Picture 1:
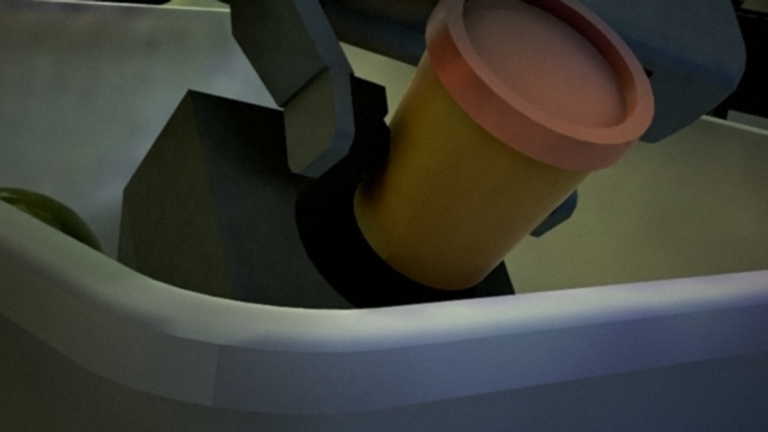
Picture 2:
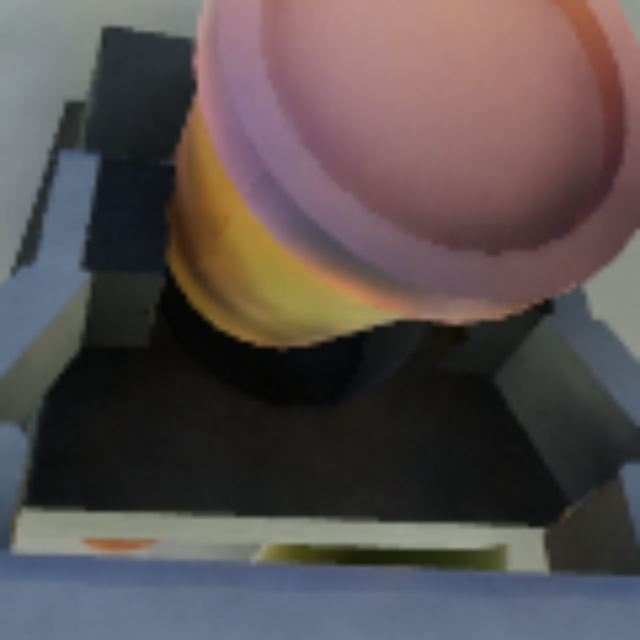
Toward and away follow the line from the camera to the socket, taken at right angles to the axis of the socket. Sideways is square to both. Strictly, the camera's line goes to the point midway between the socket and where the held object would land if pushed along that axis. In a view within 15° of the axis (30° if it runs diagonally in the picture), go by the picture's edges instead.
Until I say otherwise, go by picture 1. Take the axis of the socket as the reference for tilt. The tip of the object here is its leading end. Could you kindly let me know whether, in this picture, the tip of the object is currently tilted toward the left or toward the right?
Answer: The tip is tilted toward the right.

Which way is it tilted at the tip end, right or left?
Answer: right

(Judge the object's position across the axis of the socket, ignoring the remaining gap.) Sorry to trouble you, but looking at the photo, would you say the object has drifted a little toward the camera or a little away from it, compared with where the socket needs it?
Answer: away

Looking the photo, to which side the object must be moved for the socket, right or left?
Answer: Left

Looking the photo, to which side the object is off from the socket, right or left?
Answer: Right
